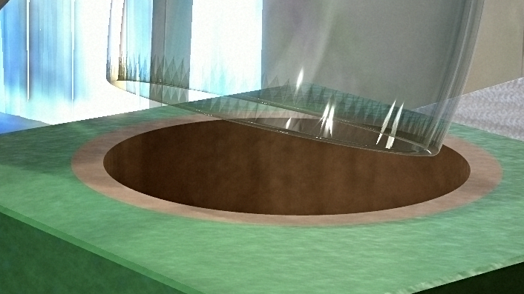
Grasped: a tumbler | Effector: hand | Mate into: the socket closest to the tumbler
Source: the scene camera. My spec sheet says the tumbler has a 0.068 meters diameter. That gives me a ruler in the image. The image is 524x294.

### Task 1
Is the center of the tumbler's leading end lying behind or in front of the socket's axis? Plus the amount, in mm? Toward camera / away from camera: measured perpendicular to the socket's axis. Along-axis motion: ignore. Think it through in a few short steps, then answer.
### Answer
Lower end at [271, 119], socket at [286, 161]
Gap along the axis ≈ 12.2 mm
Pushed straight in, it lands at [270, 182]
Its miss has a component of 21.5 px toward the viewer
Scale that way ≈ 1.41 px/mm
Offset = 21.5 / 1.41 = 15.2 mm
Answer: 15.2 mm in front
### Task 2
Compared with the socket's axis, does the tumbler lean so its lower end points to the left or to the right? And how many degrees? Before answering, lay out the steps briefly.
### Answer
Lower end at [271, 119]
20 mm back along its center line: [294, 14]
If it were straight, that would be at [273, 13]
The difference has a component of 21.3 px to the right
At about 5.45 px/mm, that's 21.3 / 5.45 = 3.9 mm
Its rear end leans asin(3.9 / 20) = 11° that way, so its lower end points to the left
Answer: 11° left
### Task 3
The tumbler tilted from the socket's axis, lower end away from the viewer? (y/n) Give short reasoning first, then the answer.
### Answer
If it were straight, the tumbler would be seen about 76° from end-on
It's seen about 94° from end-on
Its rear end leans 94 - 76 = 18° away from the viewer, so its lower end points toward the viewer
Answer: no
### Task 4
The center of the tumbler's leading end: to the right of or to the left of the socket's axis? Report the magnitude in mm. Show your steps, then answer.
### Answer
Lower end at [271, 119], socket at [286, 161]
Gap along the axis ≈ 12.2 mm
Pushed straight in, it lands at [270, 182]
Its miss has a component of 16.2 px to the left
Scale that way ≈ 5.24 px/mm
Offset = 16.2 / 5.24 = 3.1 mm
Answer: 3.1 mm left
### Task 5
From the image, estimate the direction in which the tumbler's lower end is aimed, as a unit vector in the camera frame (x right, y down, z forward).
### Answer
[-0.22, 0.98, -0.03]
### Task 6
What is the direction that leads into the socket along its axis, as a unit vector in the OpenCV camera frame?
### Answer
[-0.02, 0.96, 0.28]
